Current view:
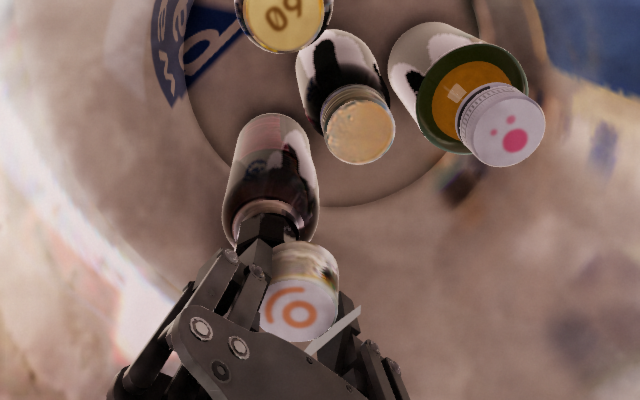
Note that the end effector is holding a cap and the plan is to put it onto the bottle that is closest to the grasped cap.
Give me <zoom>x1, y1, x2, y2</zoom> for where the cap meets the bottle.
<zoom>190, 150, 420, 380</zoom>
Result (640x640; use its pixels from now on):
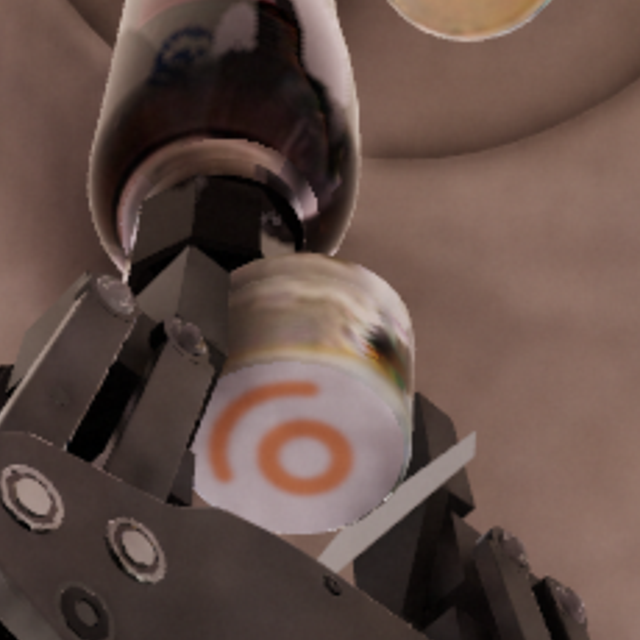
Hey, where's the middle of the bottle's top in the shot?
(205, 310)
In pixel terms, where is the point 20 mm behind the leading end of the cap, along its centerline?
(293, 444)
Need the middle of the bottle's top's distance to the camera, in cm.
19.5 cm
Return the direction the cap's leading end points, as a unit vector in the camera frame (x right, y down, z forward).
[0.00, -0.46, 0.89]
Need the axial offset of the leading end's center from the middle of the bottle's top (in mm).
12.5 mm
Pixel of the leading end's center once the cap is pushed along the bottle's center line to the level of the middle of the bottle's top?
(299, 295)
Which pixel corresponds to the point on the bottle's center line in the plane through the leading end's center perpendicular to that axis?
(201, 363)
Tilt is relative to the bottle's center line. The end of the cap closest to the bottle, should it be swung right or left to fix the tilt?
It should be swung left.
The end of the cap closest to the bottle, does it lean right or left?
It leans right.
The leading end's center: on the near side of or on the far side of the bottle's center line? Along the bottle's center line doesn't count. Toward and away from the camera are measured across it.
Near side
